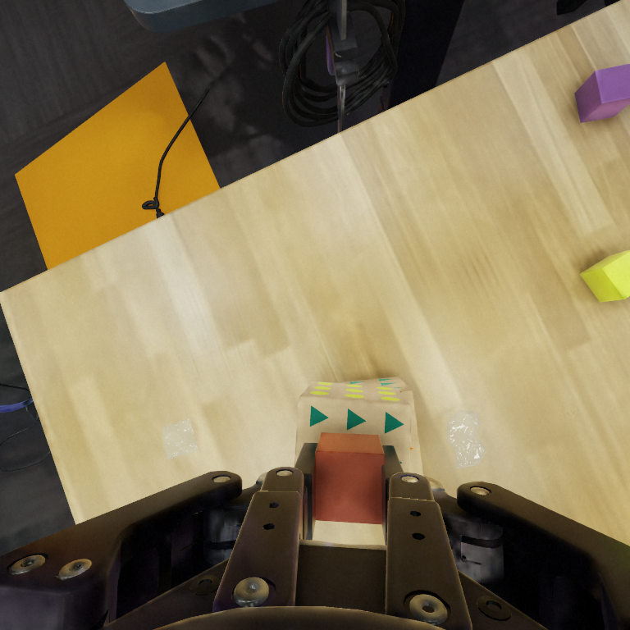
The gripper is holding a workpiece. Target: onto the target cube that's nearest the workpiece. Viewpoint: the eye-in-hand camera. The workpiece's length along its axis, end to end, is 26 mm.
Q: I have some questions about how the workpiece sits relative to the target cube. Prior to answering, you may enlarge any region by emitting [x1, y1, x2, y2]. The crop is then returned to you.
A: [220, 300, 470, 550]
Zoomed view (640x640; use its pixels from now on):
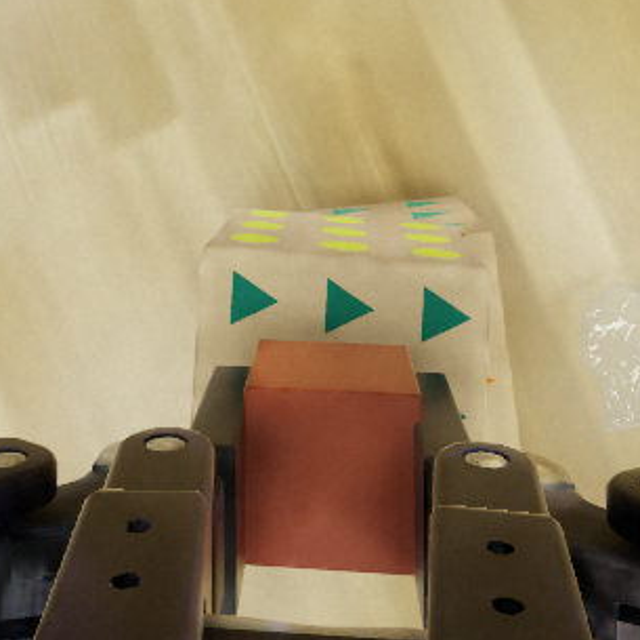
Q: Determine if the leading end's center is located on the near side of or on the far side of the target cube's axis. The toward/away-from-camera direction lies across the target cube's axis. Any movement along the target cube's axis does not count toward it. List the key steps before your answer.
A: Leading end at (331, 416), target cube at (336, 404)
Gap along the axis ≈ 12.7 mm
Pushed straight on, it lands at (332, 391)
Its miss has a component of 13.4 px to the near side
Scale that way ≈ 5.59 px/mm
Offset = 13.4 / 5.59 = 2.4 mm
Final answer: Near side
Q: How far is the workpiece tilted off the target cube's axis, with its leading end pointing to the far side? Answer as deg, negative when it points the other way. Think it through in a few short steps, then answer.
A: If it were straight, the workpiece would be seen about 19° from end-on
It's seen about 19° from end-on
Its back end leans 19 - 19 = 0°
Final answer: 0
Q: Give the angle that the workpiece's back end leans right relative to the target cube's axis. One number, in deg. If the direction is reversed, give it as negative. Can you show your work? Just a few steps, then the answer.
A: Leading end at (331, 416)
20 mm back along its center line: (331, 464)
If it were straight, that would be at (330, 465)
The difference has a component of 1.3 px right
At about 6.83 px/mm, that's 1.3 / 6.83 = 0.2 mm
Its back end leans asin(0.2 / 20) = 1° that way, so its leading end points left
Final answer: 1
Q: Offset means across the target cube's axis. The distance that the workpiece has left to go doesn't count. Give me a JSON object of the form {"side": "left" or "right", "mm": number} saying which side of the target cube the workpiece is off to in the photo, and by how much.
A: {"side": "left", "mm": 0.8}
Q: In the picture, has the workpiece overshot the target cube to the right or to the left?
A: It has overshot to the left.
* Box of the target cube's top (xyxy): [183, 246, 492, 571]
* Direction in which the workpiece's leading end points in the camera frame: [0.10, 0.05, 0.99]
